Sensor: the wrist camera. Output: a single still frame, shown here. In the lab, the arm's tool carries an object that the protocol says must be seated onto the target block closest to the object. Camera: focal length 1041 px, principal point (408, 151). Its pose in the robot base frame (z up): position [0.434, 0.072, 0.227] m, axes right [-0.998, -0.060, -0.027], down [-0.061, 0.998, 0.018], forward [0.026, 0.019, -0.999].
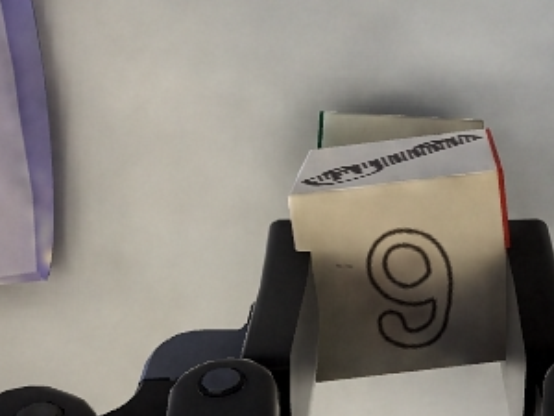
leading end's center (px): (408, 221)
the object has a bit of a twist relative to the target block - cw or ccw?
ccw
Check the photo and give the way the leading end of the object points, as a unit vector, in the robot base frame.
[0.04, -0.19, -0.98]
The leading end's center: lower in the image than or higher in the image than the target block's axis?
lower
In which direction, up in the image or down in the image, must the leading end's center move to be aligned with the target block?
up
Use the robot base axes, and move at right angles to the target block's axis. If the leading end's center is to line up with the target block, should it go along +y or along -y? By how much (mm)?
-y, 3.4 mm
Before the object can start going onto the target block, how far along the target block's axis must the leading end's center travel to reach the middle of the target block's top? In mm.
Unclear when looking along the axis: about 17 to 38 mm. A look from the side would help.
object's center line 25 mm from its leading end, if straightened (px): (404, 235)
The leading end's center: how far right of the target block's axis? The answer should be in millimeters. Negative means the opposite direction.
+2.8
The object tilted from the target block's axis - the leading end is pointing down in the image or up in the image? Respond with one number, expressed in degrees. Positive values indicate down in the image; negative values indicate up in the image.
-11
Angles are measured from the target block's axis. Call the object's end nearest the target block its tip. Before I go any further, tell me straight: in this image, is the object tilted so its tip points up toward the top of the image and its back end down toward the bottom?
Yes
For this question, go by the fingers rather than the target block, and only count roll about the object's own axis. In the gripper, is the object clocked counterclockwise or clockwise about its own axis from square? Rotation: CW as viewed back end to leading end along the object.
counterclockwise
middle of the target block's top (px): (396, 193)
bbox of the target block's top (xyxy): [309, 109, 484, 277]
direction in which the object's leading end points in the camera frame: [0.00, -0.21, 0.98]
